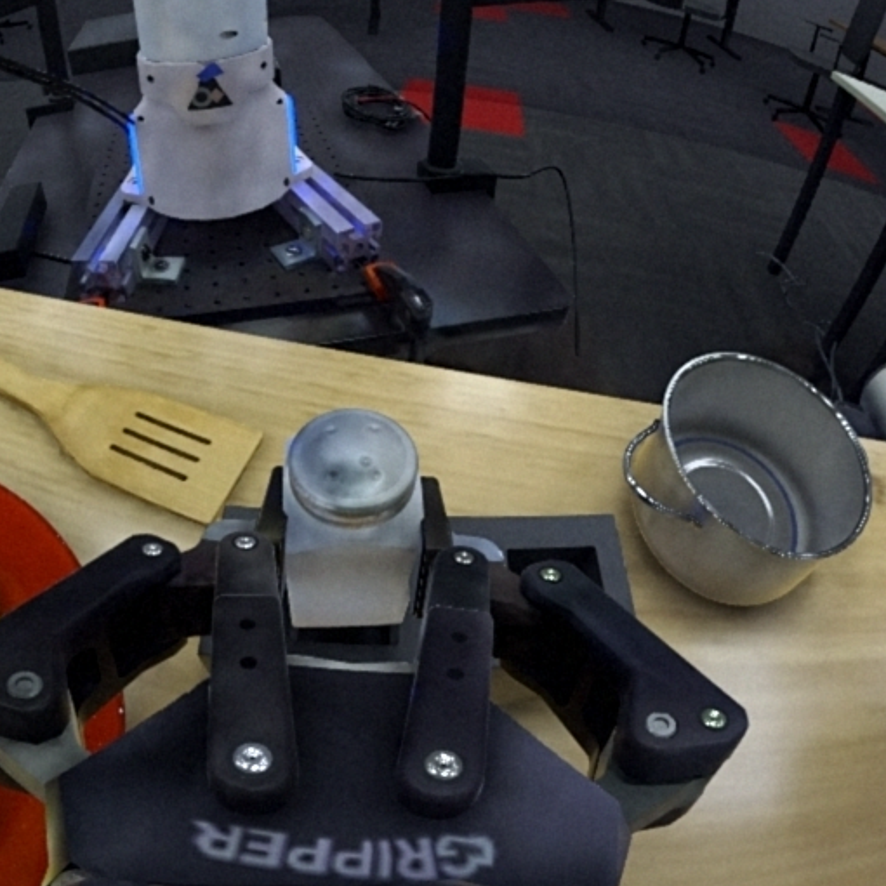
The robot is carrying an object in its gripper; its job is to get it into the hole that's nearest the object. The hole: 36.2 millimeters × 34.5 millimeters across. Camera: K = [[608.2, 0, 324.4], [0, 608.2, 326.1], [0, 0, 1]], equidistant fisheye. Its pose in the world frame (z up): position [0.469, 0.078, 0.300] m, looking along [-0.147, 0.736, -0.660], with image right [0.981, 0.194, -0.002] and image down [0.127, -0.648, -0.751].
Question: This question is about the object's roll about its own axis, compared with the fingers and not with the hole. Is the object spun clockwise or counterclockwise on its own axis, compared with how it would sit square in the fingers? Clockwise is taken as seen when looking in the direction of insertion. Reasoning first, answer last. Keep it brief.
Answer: Across its leading end, its midline runs from (292, 577) to (398, 574)
Square in the fingers, that would run from (292, 572) to (398, 578)
So it's rolled about 6° counterclockwise
Answer: counterclockwise
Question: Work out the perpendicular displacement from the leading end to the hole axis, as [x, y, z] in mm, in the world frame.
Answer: [1.1, -2.4, 0.0]
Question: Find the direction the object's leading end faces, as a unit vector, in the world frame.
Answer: [0.00, 0.00, -1.00]
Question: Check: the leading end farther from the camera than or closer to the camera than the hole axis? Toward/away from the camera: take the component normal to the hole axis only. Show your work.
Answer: Leading end at (345, 576), hole at (346, 593)
Gap along the axis ≈ 8.2 mm
Pushed straight in, it lands at (344, 586)
Its miss has a component of 6.8 px farther from the camera
Scale that way ≈ 2.69 px/mm
Offset = 6.8 / 2.69 = 2.5 mm
Answer: farther
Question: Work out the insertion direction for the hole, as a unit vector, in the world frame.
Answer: [0.00, 0.00, -1.00]
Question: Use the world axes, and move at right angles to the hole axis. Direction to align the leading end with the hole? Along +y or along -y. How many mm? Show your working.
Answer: Move right ≈ 0.8 mm, along [0.99, 0.12, 0.00]
Move farther from the camera ≈ -2.5 mm, along [-0.12, 0.99, 0.00]
y: 0.8 × 0.12 + -2.5 × 0.99 = -2.4 mm
Answer: -y, 2.4 mm
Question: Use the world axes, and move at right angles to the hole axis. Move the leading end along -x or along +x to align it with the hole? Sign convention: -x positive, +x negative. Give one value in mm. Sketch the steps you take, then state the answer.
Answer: Move right ≈ 0.8 mm, along [0.99, 0.12, 0.00]
Move farther from the camera ≈ -2.5 mm, along [-0.12, 0.99, 0.00]
x: 0.8 × 0.99 + -2.5 × -0.12 = 1.1 mm
Answer: -1.1
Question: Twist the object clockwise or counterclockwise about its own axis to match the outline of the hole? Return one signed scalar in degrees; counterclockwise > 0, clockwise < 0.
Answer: -5
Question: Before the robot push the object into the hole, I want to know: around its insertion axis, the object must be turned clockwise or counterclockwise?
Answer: Clockwise
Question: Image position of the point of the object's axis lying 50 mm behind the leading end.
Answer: (351, 493)
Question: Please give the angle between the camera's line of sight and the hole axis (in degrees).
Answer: 24 degrees
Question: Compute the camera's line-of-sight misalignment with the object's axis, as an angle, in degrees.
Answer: 25 degrees
